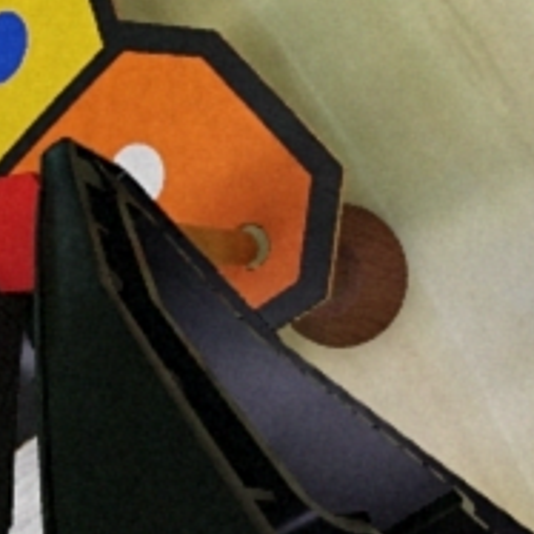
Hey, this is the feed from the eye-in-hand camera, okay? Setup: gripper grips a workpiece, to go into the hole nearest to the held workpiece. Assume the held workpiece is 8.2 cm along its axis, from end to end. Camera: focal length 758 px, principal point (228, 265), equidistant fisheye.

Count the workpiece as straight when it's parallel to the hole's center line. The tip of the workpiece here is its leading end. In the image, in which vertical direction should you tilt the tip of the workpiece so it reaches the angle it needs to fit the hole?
Up
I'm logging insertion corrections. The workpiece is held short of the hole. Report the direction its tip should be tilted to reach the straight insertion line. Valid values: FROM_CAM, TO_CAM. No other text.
TO_CAM
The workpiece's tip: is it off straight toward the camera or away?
Away, by 4°.
